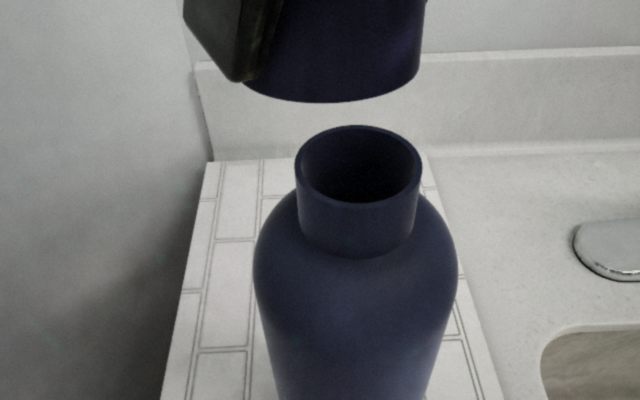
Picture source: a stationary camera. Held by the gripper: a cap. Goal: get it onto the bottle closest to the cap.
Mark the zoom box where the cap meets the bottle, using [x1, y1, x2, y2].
[180, 0, 550, 370]
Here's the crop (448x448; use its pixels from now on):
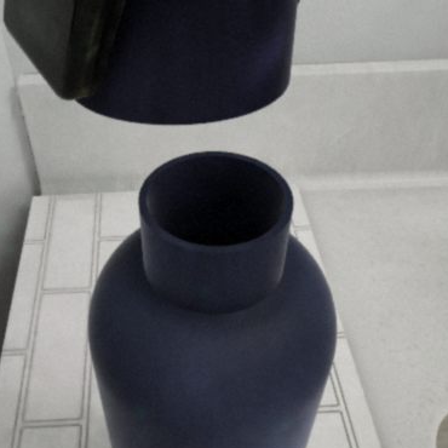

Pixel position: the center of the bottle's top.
(215, 197)

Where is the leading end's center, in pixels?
(177, 81)

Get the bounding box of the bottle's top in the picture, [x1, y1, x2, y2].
[138, 151, 293, 252]

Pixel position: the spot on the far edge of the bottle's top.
(214, 150)

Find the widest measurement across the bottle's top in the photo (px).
155 px

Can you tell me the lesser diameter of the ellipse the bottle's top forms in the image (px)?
101 px

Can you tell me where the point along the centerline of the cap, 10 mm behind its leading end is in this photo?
(176, 27)

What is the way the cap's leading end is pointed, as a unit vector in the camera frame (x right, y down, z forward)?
[0.03, 0.81, 0.59]

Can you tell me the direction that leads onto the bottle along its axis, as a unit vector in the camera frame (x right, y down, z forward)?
[0.03, 0.71, 0.71]

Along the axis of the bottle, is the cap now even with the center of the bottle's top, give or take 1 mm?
No

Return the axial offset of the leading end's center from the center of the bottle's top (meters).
0.0320 m

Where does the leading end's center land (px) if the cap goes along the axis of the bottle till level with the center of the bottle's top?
(180, 205)

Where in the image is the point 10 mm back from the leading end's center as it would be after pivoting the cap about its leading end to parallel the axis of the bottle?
(176, 30)

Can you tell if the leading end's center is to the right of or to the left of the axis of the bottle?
Left

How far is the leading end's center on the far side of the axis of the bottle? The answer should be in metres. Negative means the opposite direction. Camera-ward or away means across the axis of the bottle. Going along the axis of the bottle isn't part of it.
-0.0031

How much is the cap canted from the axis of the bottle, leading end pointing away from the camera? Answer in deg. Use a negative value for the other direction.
-9

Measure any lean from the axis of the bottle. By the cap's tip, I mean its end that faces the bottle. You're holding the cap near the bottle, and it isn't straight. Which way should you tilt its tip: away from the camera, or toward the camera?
away

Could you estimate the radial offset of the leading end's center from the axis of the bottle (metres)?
0.0087 m
